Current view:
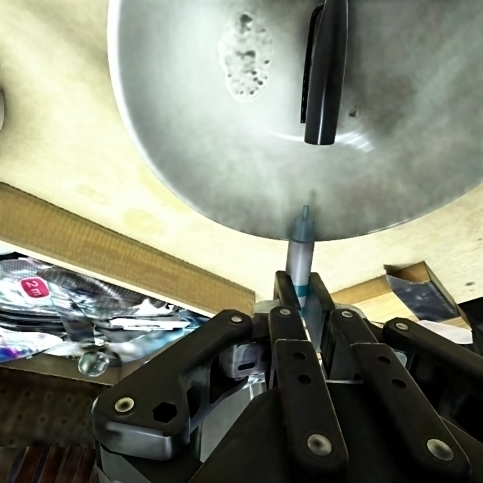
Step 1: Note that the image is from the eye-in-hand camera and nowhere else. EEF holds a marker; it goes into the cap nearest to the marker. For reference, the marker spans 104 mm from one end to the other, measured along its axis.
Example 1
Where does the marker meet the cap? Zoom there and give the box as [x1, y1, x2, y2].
[230, 100, 410, 280]
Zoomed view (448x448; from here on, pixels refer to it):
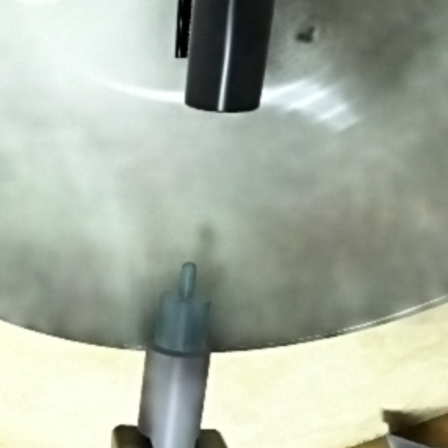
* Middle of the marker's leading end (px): (189, 261)
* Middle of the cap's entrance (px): (221, 105)
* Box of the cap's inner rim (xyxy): [188, 99, 254, 111]
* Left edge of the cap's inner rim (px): (188, 103)
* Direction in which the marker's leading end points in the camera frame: [0.06, -0.95, -0.32]
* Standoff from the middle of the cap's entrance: 28 mm
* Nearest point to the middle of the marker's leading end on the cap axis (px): (202, 266)

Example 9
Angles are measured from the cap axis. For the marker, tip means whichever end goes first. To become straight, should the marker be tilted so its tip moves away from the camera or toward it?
It should be tilted so its tip moves toward the camera.
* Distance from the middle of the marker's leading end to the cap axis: 3 mm
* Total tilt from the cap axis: 9 degrees
